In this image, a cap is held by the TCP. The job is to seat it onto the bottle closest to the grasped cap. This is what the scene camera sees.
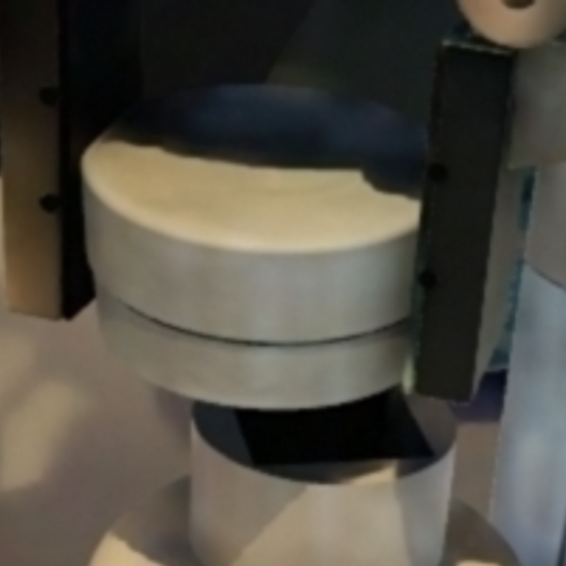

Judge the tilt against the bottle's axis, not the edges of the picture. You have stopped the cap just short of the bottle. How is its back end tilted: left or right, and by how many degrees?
Left, 2°

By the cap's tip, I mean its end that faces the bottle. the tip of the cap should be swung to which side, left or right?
left

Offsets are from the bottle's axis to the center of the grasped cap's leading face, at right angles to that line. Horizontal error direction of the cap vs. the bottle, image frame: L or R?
L

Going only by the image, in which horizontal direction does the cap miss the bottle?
Leftward

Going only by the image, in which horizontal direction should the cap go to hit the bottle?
Rightward

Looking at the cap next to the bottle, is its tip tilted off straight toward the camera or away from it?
Its tip is tilted off away from the camera.

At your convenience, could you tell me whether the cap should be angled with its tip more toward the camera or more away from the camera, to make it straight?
Toward

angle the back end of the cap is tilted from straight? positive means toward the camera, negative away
+6°
